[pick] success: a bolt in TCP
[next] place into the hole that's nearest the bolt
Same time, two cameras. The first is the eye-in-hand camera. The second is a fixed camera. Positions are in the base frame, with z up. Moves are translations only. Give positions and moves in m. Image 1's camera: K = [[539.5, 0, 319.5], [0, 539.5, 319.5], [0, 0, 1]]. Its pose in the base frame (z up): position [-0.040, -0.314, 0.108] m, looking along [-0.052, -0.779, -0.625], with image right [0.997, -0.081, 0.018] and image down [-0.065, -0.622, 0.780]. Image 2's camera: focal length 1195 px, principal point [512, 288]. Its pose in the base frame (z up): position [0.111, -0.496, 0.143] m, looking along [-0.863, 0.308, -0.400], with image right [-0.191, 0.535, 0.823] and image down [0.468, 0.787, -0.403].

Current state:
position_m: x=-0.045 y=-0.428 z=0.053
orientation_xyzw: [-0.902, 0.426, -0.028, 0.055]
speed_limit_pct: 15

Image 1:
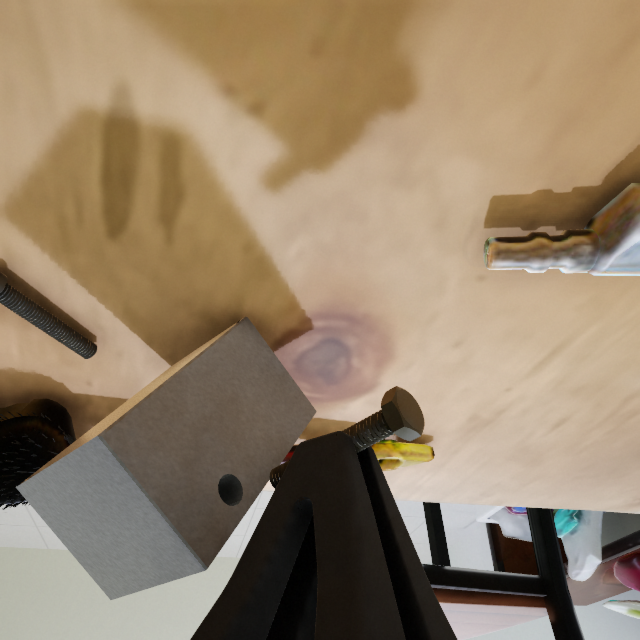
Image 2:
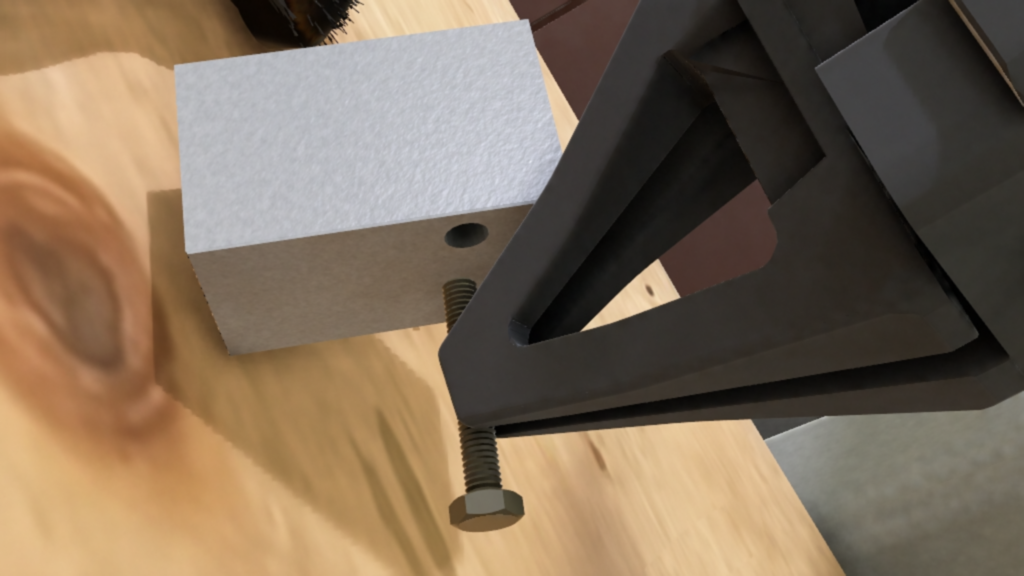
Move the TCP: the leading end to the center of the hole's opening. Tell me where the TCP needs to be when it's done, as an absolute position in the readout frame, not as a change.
x=-0.057 y=-0.431 z=0.053
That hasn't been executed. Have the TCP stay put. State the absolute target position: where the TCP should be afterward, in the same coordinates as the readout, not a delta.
x=-0.045 y=-0.428 z=0.053
